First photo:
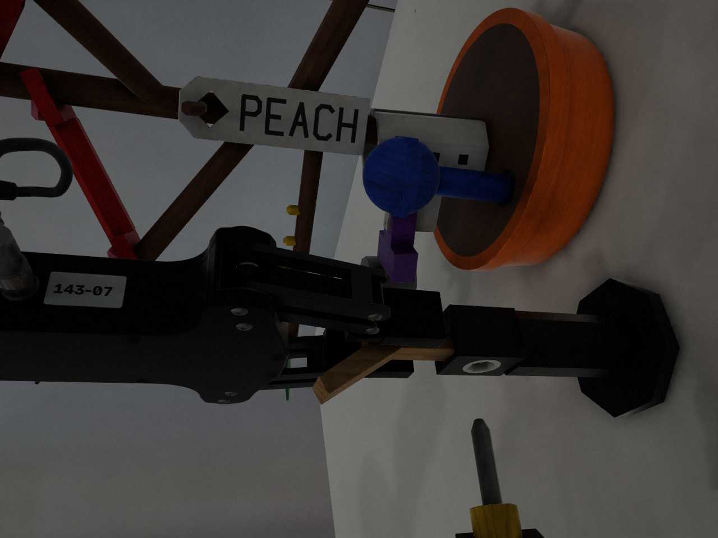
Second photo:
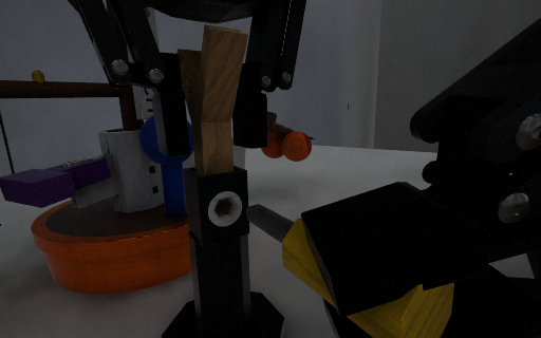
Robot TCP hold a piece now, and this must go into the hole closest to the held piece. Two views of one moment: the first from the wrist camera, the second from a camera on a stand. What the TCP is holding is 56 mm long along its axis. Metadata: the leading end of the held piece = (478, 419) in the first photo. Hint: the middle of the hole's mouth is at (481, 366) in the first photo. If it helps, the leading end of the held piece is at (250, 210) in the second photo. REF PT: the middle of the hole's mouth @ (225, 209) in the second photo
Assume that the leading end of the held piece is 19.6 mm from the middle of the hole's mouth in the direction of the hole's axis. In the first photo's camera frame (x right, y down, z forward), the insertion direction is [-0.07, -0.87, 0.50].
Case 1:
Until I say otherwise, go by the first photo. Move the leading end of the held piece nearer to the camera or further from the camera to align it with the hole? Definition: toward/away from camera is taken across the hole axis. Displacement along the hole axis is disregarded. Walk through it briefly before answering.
The first photo: leading end at (478, 419), hole at (481, 366)
The second photo: leading end at (250, 210), hole at (225, 209)
Let g be the gap along the axis, d the offset away from the first photo's camera, and s the offset to the right in the first photo
s ≈ -4.4 mm
In the first photo it looks 17.6 mm out along the axis: 0.95 g + 0.32 d = 17.6
In the second photo it looks -4.2 mm across the axis (down is positive): 0.96 d + 0.29 s = -4.2
Solving: g = 19.6 mm, d = -3.0 mm
So: further
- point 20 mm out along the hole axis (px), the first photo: (491, 420)
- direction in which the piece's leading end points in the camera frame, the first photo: [-0.06, -0.86, 0.50]
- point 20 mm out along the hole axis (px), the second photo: (249, 226)
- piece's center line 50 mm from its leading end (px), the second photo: (392, 295)
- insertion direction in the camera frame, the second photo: [-0.53, -0.16, 0.83]
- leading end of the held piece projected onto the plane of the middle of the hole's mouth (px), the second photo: (226, 195)
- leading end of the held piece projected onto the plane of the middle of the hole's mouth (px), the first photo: (469, 365)
